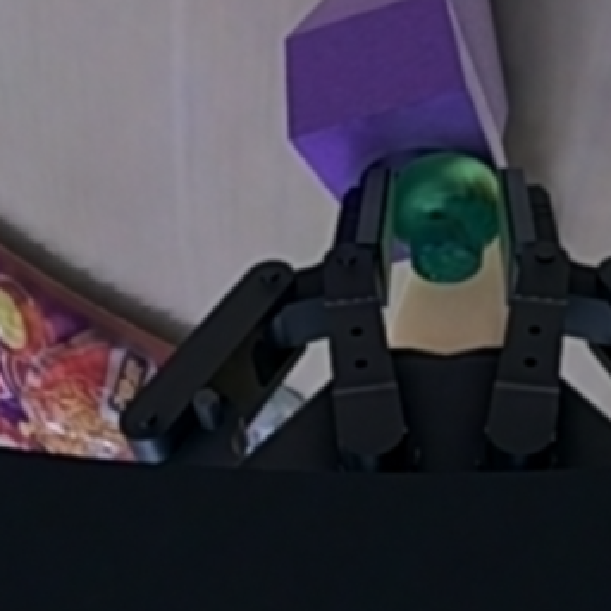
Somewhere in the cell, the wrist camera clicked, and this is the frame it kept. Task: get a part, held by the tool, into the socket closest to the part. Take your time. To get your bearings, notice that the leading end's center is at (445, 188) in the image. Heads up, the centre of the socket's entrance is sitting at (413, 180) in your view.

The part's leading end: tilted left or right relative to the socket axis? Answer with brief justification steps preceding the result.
Leading end at (445, 188)
20 mm back along its center line: (446, 240)
If it were straight, that would be at (456, 246)
The difference has a component of 8.9 px left
At about 3.48 px/mm, that's 8.9 / 3.48 = 2.6 mm
Its rear end leans asin(2.6 / 20) = 7° that way, so its leading end points right
Answer: Right
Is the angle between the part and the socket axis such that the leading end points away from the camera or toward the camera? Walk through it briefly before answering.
If it were straight, the part would be seen about 58° from end-on
It's seen about 48° from end-on
Its rear end leans 58 - 48 = 10° toward the camera, so its leading end points away from the camera
Answer: Away
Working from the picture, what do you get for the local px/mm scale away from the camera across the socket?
1.8
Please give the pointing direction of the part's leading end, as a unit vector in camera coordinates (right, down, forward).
[-0.03, -0.76, 0.65]
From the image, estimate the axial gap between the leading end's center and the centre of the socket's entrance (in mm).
4.4 mm
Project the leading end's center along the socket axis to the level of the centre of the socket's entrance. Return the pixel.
(443, 176)
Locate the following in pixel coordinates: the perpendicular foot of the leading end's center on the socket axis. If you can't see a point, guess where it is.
(415, 192)
